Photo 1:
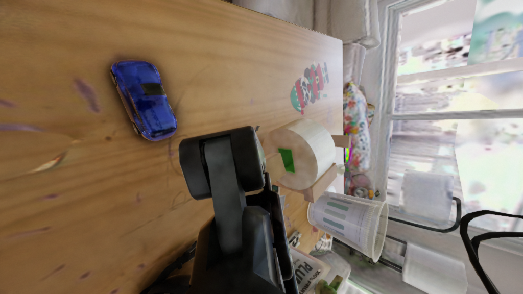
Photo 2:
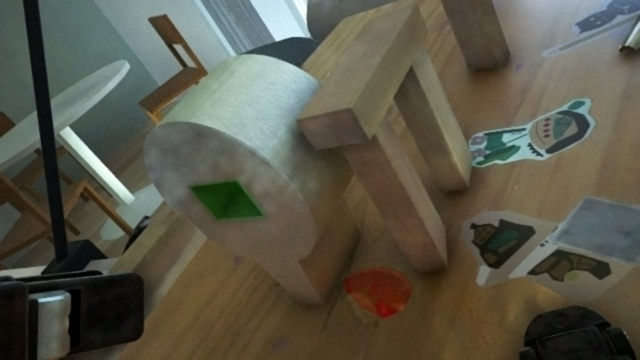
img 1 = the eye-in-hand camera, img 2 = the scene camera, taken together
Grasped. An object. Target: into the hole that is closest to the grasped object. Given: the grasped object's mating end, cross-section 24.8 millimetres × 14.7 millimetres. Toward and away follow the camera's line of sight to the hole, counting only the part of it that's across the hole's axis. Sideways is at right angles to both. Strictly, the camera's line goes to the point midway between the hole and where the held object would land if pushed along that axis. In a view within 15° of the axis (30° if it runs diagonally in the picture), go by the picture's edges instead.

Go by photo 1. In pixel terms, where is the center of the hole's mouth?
[286, 160]
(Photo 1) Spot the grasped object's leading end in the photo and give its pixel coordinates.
[278, 162]
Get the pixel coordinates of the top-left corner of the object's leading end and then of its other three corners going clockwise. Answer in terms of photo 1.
[270, 152], [280, 152], [286, 173], [277, 172]
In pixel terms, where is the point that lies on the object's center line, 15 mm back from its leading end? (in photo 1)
[269, 168]
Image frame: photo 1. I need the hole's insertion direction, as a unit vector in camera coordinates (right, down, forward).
[0.68, -0.35, 0.64]
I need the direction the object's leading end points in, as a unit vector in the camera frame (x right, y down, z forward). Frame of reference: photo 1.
[0.68, -0.35, 0.64]
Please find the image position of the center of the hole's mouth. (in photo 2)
[226, 201]
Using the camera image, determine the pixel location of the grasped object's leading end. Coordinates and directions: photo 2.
[179, 228]
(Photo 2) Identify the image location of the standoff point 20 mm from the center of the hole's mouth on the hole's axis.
[198, 237]
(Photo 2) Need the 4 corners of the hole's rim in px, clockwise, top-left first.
[190, 187], [236, 181], [263, 215], [217, 219]
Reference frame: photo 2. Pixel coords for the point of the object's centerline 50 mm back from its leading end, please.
[89, 340]
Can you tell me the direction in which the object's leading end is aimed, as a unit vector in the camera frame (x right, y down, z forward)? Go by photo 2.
[0.42, -0.68, 0.60]
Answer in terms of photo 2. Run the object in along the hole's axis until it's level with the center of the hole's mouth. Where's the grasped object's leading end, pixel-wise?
[208, 193]
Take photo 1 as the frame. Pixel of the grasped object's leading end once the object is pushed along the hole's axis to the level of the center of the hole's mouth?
[289, 155]
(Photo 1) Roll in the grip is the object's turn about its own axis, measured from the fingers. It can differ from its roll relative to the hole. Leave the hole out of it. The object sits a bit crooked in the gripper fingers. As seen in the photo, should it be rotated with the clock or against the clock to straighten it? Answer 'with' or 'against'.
with
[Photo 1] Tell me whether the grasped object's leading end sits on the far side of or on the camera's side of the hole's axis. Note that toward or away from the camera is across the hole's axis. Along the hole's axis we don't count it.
Camera's side
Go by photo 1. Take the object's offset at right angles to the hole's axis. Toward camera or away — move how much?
8.3 mm away from the camera.
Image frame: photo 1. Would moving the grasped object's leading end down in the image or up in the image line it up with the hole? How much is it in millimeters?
Down, 2.6 mm
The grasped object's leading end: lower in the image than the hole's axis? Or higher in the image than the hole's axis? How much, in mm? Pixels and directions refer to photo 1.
Higher, 2.6 mm
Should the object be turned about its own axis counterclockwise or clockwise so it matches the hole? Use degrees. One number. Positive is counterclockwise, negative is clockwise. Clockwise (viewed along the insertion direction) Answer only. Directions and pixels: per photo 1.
-8
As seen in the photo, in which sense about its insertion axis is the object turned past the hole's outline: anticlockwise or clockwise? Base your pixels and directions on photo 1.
anticlockwise
